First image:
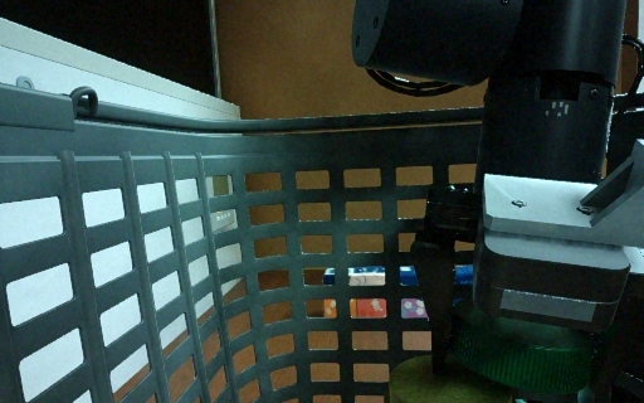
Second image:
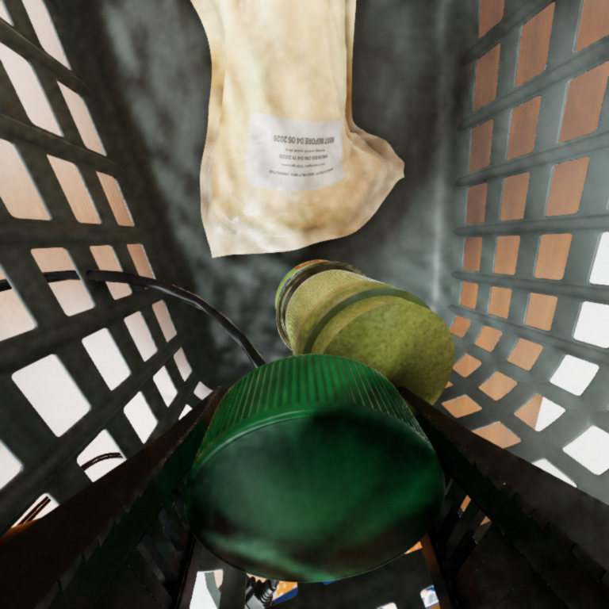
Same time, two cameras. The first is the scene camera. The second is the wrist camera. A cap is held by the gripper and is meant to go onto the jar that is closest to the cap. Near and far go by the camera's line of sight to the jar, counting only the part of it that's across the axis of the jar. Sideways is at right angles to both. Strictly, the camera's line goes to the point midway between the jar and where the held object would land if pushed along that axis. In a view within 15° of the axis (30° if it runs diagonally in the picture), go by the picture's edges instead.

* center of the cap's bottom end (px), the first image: (513, 357)
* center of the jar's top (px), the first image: (447, 380)
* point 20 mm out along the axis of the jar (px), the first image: (447, 342)
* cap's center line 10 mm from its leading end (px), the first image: (516, 338)
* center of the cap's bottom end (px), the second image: (311, 438)
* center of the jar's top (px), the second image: (388, 376)
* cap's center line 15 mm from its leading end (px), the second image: (315, 489)
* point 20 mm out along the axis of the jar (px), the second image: (427, 418)
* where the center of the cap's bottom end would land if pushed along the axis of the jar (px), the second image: (306, 418)
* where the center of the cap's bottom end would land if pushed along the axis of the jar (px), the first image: (513, 373)
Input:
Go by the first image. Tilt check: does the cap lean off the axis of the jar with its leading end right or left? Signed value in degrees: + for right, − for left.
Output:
-8
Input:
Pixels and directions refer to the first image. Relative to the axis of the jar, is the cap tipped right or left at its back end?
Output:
right
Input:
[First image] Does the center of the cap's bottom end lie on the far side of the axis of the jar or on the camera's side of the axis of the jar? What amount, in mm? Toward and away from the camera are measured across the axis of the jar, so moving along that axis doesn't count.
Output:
16.1 mm to the far side
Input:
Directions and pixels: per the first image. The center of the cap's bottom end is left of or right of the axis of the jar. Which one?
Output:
right
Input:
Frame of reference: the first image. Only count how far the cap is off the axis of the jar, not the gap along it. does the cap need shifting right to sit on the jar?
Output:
no
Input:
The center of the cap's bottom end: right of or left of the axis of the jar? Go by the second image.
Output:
left
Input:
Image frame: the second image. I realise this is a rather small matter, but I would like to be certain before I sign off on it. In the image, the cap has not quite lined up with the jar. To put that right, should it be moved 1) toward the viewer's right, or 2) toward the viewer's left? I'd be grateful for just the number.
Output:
1
